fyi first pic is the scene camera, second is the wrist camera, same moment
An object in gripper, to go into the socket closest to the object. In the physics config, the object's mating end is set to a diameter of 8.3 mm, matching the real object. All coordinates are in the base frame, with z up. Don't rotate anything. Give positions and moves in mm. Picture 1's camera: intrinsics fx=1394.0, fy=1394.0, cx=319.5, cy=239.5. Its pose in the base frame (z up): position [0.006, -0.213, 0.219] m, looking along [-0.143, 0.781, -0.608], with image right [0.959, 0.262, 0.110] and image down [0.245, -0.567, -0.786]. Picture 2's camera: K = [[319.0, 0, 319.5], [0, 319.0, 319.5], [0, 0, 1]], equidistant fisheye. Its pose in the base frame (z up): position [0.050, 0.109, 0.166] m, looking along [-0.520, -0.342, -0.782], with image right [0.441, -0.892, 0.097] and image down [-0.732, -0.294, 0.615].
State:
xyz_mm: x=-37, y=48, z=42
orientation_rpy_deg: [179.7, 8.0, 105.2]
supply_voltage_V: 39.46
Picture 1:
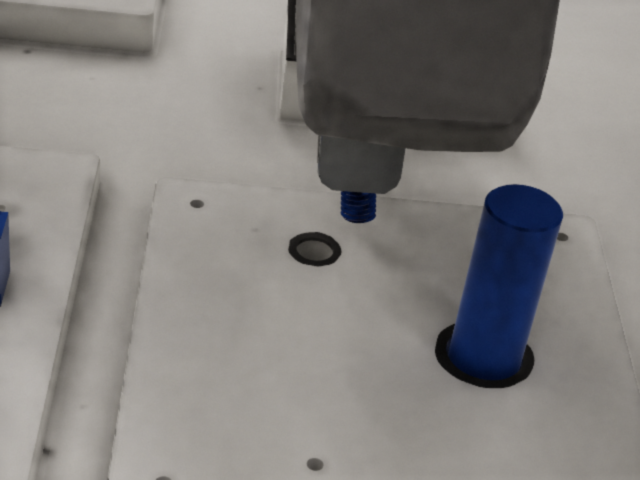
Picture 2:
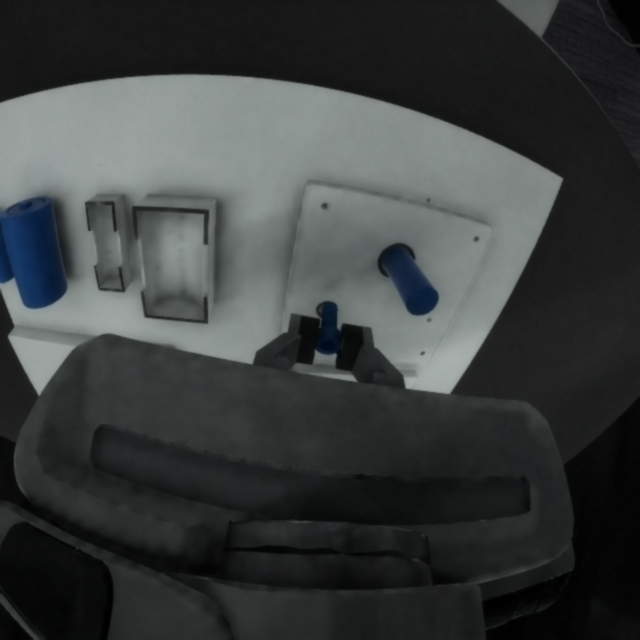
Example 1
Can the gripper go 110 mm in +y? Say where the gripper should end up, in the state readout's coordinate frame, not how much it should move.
x=-37, y=158, z=42
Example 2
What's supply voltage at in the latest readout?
39.46 V
